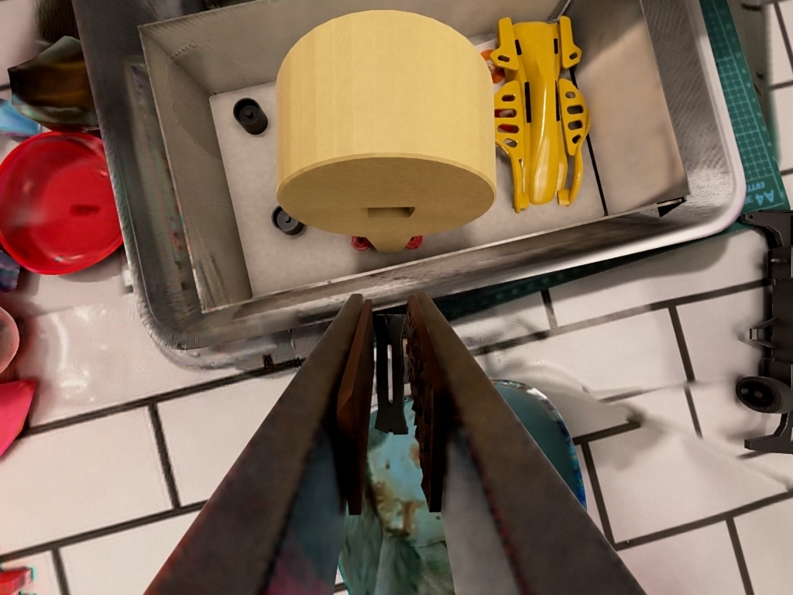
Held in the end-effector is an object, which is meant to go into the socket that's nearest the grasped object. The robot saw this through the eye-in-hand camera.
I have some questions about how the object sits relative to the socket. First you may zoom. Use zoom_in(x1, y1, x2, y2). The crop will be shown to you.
zoom_in(280, 140, 560, 420)
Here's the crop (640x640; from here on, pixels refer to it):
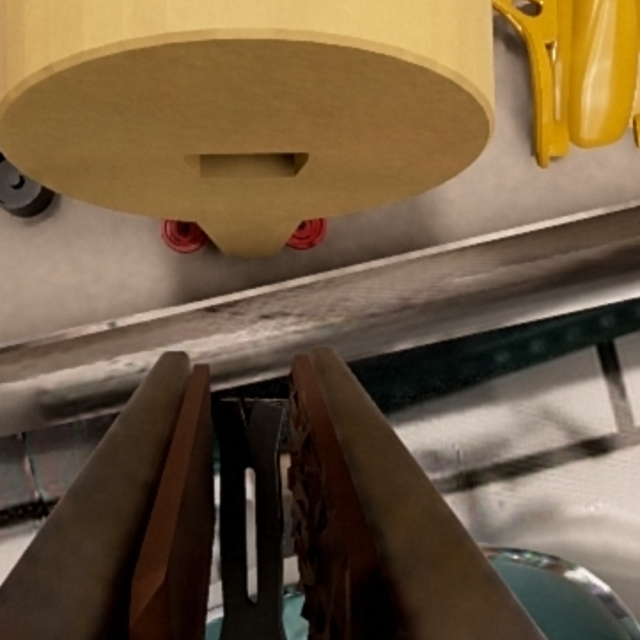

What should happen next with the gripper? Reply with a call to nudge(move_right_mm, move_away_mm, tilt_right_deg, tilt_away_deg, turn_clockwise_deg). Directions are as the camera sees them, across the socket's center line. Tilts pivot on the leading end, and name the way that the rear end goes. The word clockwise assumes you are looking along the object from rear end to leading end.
nudge(-0.1, -0.4, 0, -1, 21)

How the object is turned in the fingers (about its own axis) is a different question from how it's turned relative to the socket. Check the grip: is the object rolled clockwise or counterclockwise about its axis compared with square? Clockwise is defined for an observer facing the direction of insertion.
Counterclockwise
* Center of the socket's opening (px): x=247, y=166
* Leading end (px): x=252, y=397
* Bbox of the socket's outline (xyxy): [183, 152, 308, 177]
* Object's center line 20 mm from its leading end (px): x=254, y=532
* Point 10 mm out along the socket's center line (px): x=248, y=232
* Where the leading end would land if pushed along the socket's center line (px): x=247, y=166
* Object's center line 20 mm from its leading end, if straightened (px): x=254, y=533
